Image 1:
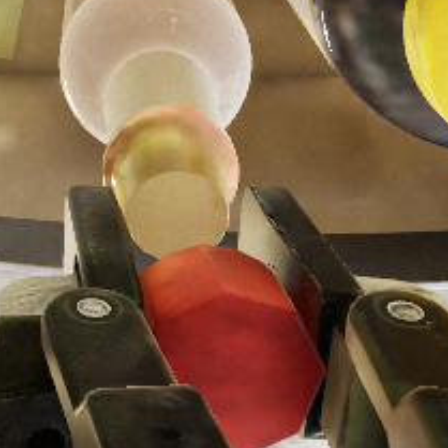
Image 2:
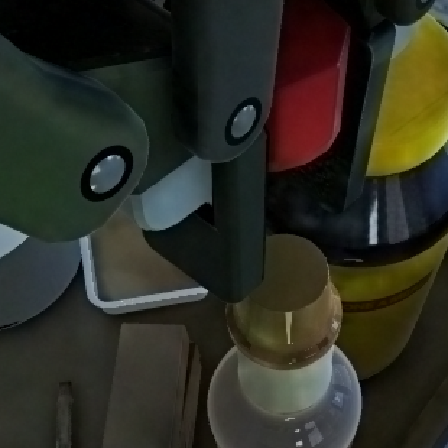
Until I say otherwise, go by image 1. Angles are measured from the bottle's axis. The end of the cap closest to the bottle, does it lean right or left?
It leans left.

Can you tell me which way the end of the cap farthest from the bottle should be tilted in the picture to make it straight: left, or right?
Left

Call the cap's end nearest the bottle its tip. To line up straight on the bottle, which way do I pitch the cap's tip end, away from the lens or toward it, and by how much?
Toward the lens, 3.0°

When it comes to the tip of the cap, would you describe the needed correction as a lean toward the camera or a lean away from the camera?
Toward

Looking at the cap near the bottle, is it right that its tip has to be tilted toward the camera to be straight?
Yes

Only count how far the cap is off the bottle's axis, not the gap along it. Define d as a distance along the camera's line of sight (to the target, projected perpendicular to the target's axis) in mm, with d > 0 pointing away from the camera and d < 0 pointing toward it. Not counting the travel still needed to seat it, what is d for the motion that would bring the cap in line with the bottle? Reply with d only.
4.5

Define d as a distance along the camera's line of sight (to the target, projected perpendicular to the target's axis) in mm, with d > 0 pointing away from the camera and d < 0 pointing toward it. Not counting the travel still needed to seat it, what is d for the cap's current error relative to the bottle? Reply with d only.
-4.5

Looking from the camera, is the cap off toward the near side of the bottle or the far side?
Near side

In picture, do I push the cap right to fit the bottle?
No
